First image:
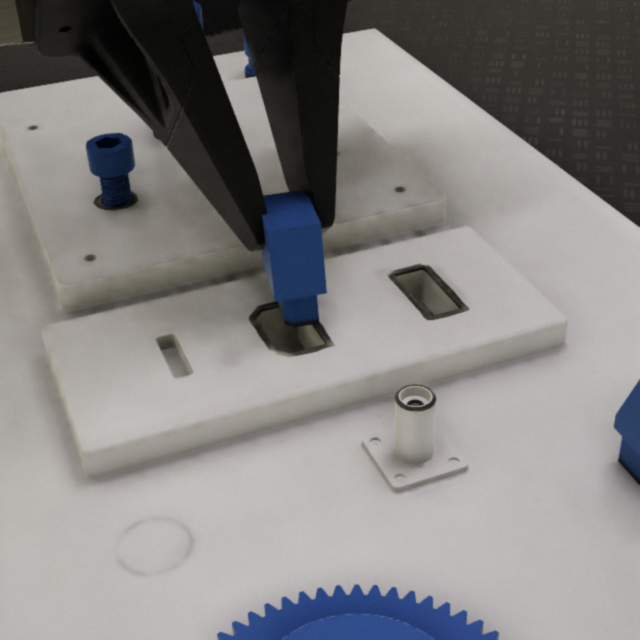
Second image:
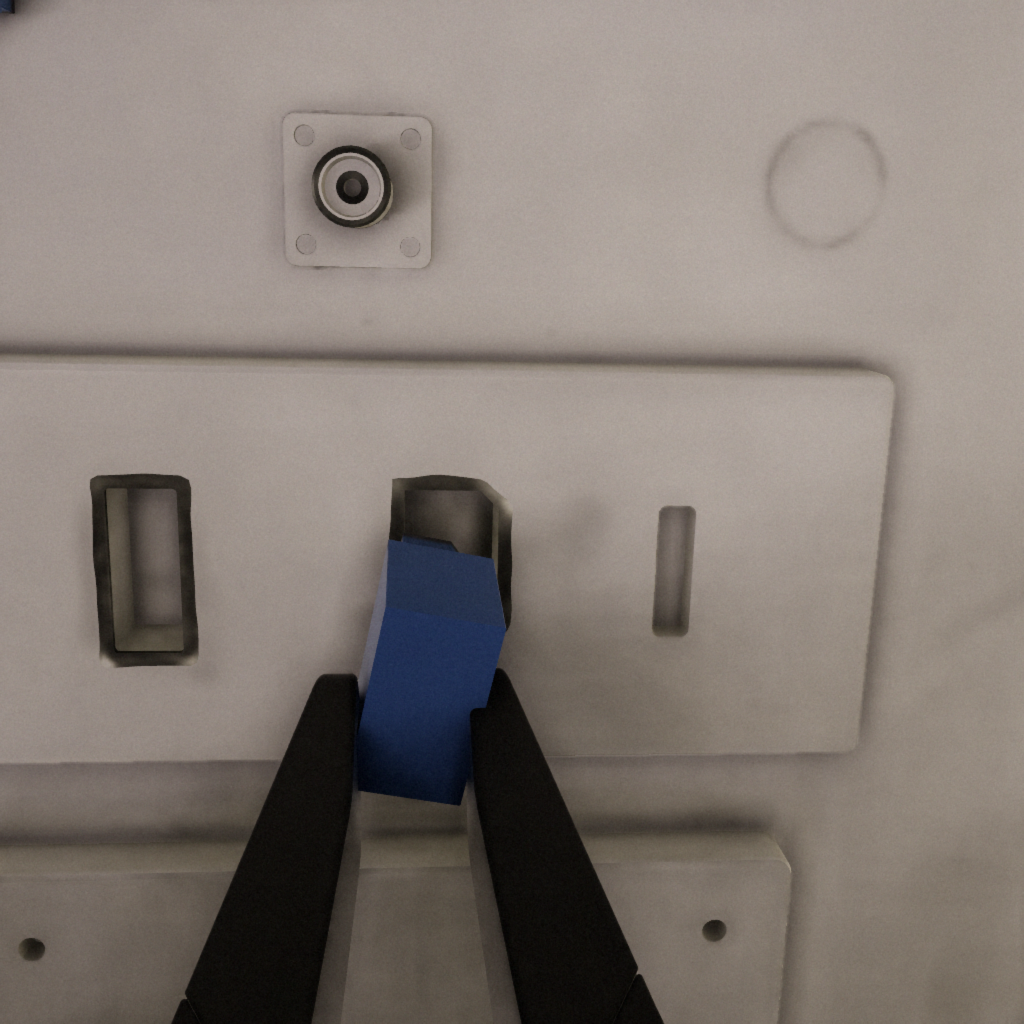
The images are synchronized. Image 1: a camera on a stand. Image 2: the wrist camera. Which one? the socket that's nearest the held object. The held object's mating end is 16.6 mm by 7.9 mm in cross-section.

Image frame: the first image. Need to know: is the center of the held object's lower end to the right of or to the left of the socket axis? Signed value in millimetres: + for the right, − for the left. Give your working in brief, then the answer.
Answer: Leading end at (297, 310), socket at (288, 327)
Gap along the axis ≈ 1.7 mm
Pushed straight in, it lands at (297, 315)
Its miss has a component of 9.6 px to the right
Scale that way ≈ 4.19 px/mm
Offset = 9.6 / 4.19 = 2.3 mm
=> 2.3
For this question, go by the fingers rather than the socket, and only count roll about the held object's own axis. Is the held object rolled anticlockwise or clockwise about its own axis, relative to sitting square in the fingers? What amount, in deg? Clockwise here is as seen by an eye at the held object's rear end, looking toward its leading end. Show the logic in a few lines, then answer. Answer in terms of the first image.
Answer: Across its leading end, its midline runs from (280, 312) to (313, 307)
Square in the fingers, that would run from (281, 314) to (312, 305)
So it's rolled about 12° clockwise
=> clockwise, 12 deg
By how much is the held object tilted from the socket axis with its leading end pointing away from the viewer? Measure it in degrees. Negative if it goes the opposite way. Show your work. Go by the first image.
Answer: If it were straight, the held object would be seen about 56° from end-on
It's seen about 62° from end-on
Its rear end leans 62 - 56 = 6° away from the viewer, so its leading end points toward the viewer
=> -6
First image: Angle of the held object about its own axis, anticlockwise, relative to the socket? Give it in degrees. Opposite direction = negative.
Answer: -11
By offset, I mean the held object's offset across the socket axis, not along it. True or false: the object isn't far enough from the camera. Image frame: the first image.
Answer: False
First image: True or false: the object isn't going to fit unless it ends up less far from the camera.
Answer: True
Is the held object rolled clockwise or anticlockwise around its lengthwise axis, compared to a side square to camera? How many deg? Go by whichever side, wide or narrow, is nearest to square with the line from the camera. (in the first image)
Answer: anticlockwise, 6 deg
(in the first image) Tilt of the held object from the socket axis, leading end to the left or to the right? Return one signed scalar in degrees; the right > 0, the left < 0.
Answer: 3
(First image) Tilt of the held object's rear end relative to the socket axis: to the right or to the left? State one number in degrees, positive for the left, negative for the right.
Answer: 3
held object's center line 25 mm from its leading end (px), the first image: (287, 213)
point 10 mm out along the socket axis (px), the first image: (286, 291)
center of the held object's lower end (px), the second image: (421, 600)
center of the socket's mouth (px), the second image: (451, 568)
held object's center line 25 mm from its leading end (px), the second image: (424, 704)
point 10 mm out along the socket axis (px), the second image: (453, 593)
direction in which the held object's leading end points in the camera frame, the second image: [-0.09, -0.35, 0.93]
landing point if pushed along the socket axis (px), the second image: (421, 595)
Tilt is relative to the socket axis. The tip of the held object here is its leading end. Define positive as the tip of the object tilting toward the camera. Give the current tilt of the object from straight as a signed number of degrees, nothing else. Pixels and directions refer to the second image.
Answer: 7
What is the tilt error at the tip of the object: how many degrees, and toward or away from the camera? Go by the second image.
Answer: 7° toward the camera
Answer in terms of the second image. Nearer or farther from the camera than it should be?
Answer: farther
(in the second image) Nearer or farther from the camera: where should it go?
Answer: nearer
